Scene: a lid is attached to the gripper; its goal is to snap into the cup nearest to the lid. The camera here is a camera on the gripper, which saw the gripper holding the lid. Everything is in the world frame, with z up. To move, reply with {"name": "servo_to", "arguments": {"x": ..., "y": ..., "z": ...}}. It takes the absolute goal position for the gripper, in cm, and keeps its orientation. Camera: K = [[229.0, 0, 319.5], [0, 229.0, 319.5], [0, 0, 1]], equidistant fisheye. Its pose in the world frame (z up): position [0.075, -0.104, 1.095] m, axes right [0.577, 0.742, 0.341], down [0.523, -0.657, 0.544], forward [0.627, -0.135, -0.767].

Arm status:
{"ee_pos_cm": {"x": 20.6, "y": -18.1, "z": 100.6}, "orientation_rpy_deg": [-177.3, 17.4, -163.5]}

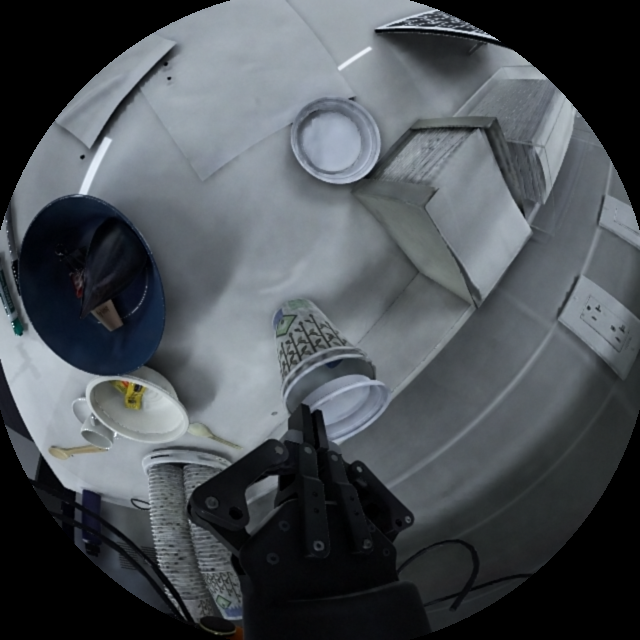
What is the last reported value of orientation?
[-177.3, 17.4, -163.5]
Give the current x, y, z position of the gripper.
{"x": 20.6, "y": -18.1, "z": 100.6}
